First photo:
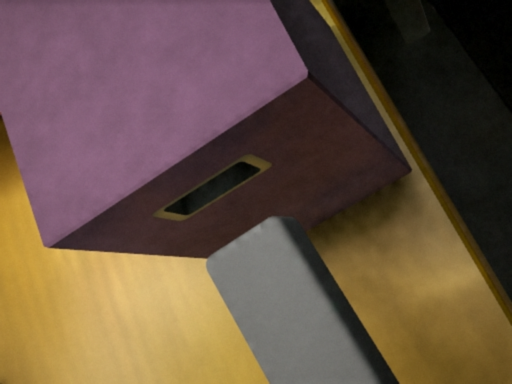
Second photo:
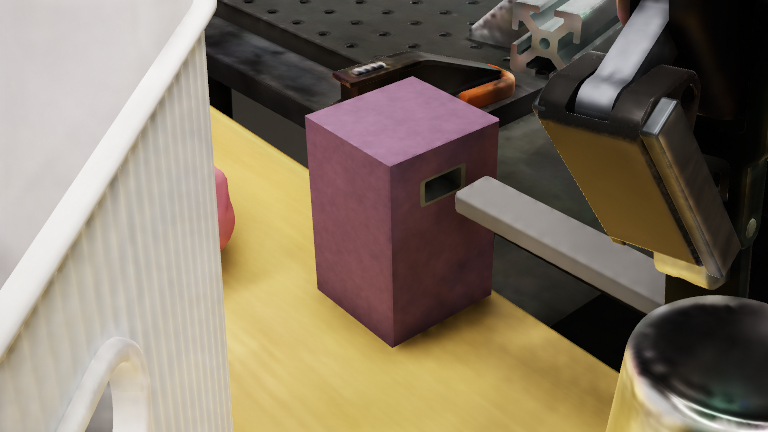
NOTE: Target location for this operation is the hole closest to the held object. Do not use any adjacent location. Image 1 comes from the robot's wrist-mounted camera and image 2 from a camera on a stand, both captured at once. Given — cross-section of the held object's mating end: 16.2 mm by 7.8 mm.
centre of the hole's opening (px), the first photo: (212, 189)
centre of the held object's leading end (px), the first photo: (245, 235)
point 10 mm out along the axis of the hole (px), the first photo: (234, 240)
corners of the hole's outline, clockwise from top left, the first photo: (161, 210), (240, 160), (262, 169), (188, 215)
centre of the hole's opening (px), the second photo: (443, 184)
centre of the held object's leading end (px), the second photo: (468, 192)
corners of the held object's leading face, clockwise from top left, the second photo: (453, 193), (483, 173), (483, 191), (453, 211)
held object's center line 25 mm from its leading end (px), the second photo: (524, 221)
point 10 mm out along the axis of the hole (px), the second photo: (462, 196)
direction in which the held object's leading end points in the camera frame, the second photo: [-0.70, -0.41, 0.59]
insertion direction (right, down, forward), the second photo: [-0.62, -0.41, 0.66]
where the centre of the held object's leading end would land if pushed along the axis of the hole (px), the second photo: (448, 180)
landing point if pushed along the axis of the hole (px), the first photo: (221, 182)
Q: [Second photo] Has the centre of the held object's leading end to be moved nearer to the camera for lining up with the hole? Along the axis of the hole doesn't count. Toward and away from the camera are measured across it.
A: yes
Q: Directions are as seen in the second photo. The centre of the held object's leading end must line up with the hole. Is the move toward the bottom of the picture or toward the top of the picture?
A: down
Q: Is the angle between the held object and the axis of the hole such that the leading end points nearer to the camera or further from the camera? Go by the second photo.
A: nearer
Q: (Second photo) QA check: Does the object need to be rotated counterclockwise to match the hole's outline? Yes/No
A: No
